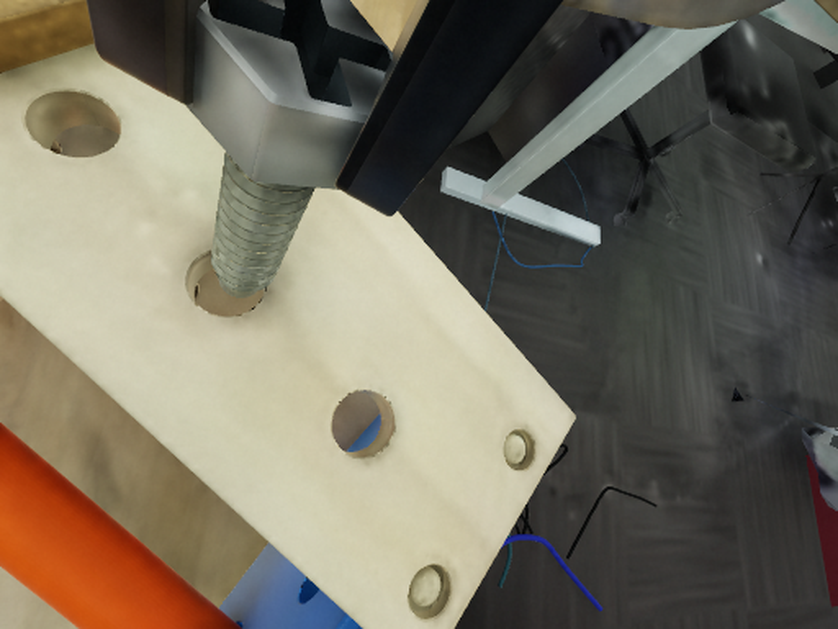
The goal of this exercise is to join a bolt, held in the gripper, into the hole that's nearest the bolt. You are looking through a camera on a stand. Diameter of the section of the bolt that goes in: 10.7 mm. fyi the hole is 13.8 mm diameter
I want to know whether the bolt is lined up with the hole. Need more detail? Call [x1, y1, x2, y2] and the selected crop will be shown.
[140, 140, 370, 370]
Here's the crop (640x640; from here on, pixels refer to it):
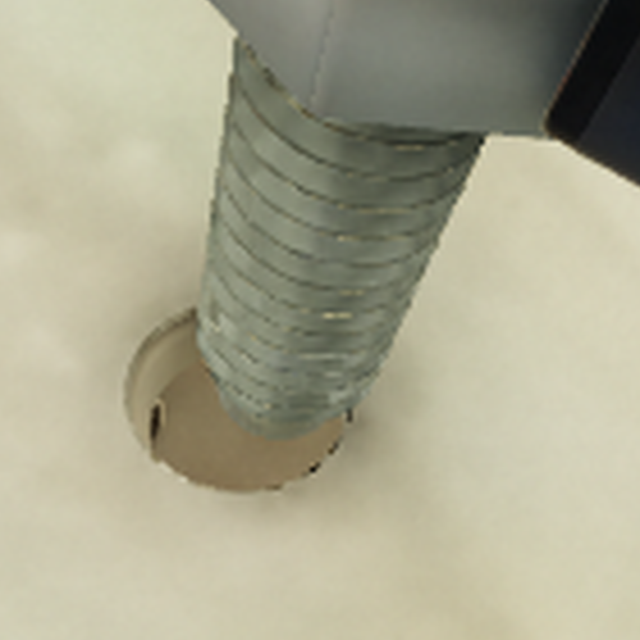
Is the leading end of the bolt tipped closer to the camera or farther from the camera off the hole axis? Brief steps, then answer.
If it were straight, the bolt would be seen about 17° from end-on
It's seen about 26° from end-on
Its back end leans 26 - 17 = 9° farther from the camera, so its leading end points closer to the camera
=> Closer
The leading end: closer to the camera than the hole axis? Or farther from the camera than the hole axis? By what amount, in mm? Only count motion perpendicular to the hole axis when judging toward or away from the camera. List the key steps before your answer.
Leading end at (276, 395), hole at (242, 396)
Gap along the axis ≈ 3.1 mm
Pushed straight in, it lands at (277, 408)
Its miss has a component of 14.6 px closer to the camera
Scale that way ≈ 13.22 px/mm
Offset = 14.6 / 13.22 = 1.1 mm
=> 1.1 mm closer
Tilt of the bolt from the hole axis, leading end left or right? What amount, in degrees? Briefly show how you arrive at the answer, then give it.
Leading end at (276, 395)
30 mm back along its center line: (355, 128)
If it were straight, that would be at (259, 203)
The difference has a component of 108.1 px right
At about 23.53 px/mm, that's 108.1 / 23.53 = 4.6 mm
Its back end leans asin(4.6 / 30) = 9° that way, so its leading end points left
=> 9 degrees left
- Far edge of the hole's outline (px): (230, 304)
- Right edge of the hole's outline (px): (347, 388)
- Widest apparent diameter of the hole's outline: 218 px
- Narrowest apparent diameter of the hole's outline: 182 px
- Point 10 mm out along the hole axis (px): (234, 351)
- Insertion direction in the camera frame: [-0.40, 0.21, 0.89]
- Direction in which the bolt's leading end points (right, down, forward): [-0.50, 0.36, 0.79]
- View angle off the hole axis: 17 degrees
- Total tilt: 12 degrees
